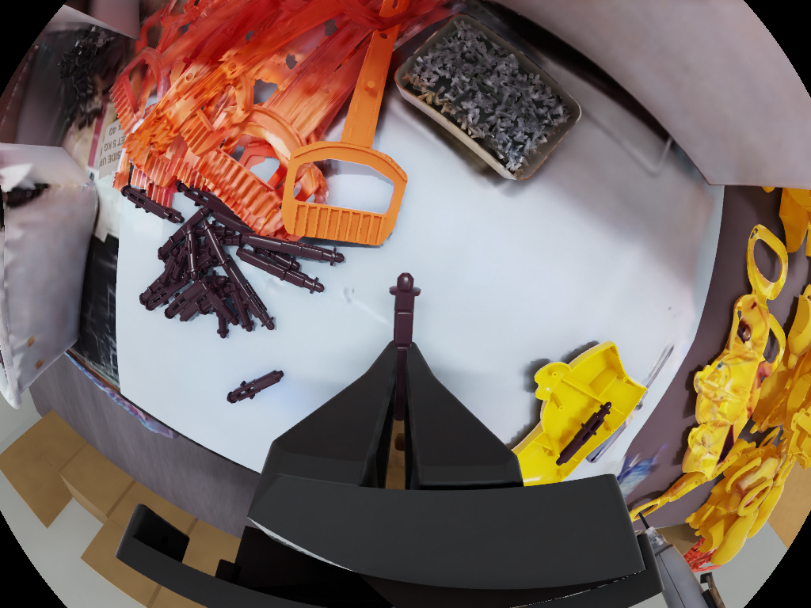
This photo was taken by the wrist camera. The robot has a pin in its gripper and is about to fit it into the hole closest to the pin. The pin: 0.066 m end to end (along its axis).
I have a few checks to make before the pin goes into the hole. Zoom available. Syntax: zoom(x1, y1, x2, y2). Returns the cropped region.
zoom(330, 350, 460, 480)
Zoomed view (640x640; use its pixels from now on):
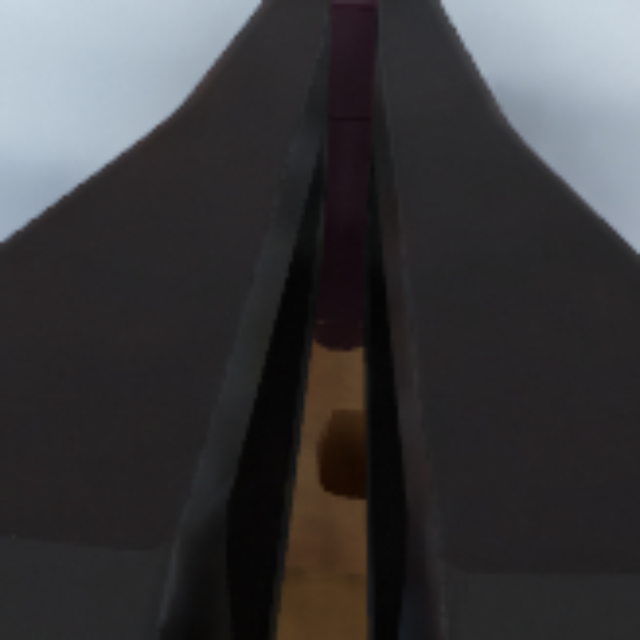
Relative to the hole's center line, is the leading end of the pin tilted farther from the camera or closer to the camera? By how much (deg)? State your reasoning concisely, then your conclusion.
If it were straight, the pin would be seen about 51° from end-on
It's seen about 50° from end-on
Its back end leans 51 - 50 = 1° closer to the camera, so its leading end points farther from the camera
Final answer: Farther, 1°
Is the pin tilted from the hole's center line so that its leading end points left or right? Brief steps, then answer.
Leading end at (341, 334)
30 mm back along its center line: (353, 52)
If it were straight, that would be at (389, 53)
The difference has a component of 35.4 px left
At about 12.24 px/mm, that's 35.4 / 12.24 = 2.9 mm
Its back end leans asin(2.9 / 30) = 6° that way, so its leading end points right
Final answer: Right
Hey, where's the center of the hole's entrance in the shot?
(369, 455)
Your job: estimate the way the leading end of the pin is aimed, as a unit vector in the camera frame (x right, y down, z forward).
[-0.04, 0.94, 0.33]
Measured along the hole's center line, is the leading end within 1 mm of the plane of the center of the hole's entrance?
No
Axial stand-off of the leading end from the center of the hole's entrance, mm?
14.9 mm
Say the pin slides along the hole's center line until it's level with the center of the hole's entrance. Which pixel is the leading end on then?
(321, 449)
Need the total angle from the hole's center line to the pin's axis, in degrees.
6°
